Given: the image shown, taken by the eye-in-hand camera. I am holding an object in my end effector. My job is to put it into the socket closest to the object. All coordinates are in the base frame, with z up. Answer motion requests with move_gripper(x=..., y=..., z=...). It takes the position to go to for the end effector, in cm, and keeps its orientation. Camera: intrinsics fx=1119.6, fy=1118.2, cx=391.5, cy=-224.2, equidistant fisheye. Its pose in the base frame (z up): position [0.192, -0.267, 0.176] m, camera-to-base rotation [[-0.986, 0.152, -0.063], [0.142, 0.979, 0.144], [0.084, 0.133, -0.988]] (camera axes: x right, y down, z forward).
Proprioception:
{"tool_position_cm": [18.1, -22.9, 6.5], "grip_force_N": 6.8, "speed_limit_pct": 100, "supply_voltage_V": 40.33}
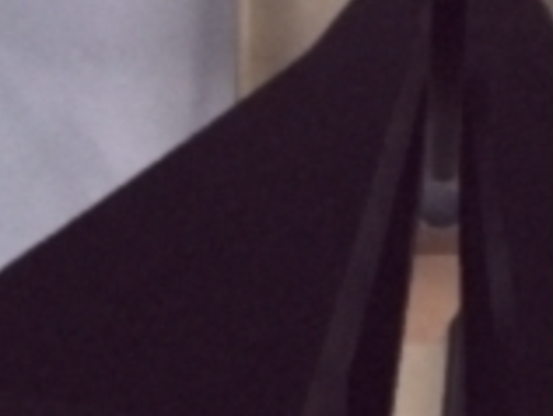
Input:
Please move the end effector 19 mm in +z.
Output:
move_gripper(x=18.1, y=-22.9, z=8.4)
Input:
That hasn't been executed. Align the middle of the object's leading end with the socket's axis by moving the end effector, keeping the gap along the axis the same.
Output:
move_gripper(x=17.9, y=-23.0, z=6.3)
